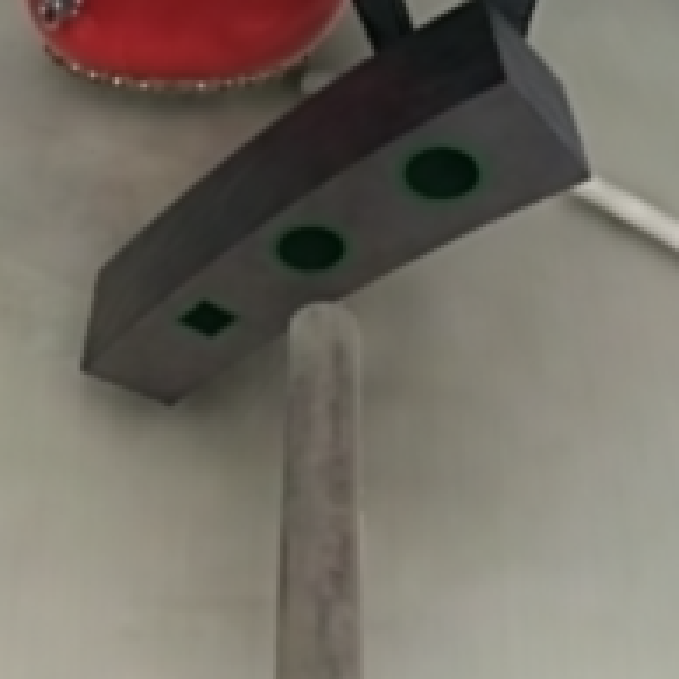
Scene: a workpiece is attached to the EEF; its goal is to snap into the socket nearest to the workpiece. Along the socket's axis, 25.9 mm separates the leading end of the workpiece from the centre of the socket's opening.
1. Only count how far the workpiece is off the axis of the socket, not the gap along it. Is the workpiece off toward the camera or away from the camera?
toward the camera
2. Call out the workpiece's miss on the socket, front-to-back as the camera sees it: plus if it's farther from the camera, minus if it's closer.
-2.6 mm
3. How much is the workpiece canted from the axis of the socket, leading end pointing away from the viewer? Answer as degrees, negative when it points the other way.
9
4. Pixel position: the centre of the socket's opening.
(311, 249)
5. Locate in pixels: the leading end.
(324, 321)
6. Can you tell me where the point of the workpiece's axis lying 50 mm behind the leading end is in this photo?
(321, 499)
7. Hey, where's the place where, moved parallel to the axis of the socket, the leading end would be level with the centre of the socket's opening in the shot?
(324, 242)
